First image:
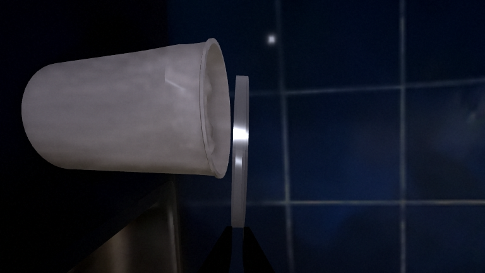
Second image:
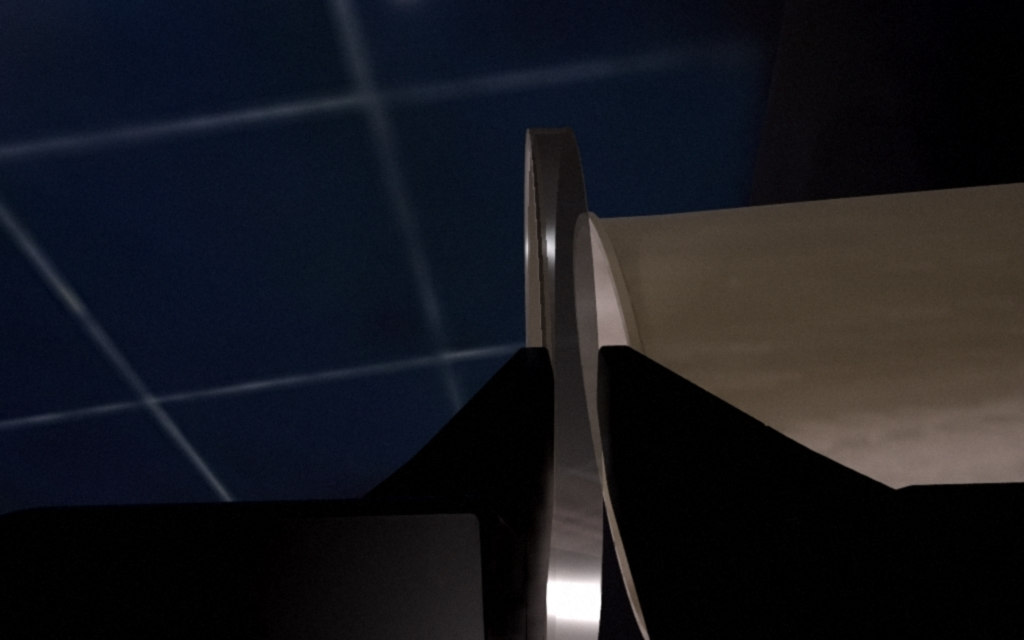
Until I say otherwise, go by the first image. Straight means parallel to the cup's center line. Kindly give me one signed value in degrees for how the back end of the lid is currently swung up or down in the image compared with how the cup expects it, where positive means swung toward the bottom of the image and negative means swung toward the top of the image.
+3.8°
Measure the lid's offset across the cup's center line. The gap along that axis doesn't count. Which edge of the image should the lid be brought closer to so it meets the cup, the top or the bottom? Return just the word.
top
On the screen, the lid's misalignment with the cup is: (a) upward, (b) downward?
(b) downward
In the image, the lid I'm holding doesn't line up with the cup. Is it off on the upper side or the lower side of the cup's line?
lower
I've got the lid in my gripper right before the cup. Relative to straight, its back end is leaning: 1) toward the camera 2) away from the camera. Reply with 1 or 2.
2
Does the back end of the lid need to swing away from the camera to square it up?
No
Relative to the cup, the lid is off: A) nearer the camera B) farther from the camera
A
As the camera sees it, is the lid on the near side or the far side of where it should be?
the near side
